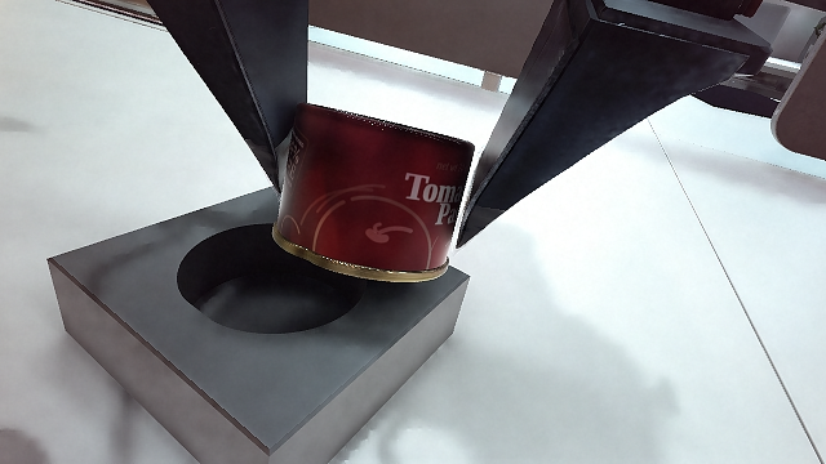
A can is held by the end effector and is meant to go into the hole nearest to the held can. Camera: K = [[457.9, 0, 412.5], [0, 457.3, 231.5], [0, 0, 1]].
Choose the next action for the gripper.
Swing the can's upper end 4.6° to the left and 15.6° toward the viewer, pivoting on its leading end. Move the can 24.7 mm to the left and 1.9 mm toward the viewer. Then slide it straight in.
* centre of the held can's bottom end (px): [361, 247]
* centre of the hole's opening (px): [277, 269]
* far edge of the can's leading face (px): [356, 224]
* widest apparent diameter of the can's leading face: 179 px
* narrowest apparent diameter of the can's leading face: 53 px
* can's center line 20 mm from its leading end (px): [375, 185]
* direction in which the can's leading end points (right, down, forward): [-0.23, 0.95, 0.24]
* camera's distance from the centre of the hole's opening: 14.7 cm
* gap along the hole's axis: 9.8 mm
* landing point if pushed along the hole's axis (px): [357, 273]
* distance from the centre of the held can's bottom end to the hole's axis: 24.8 mm
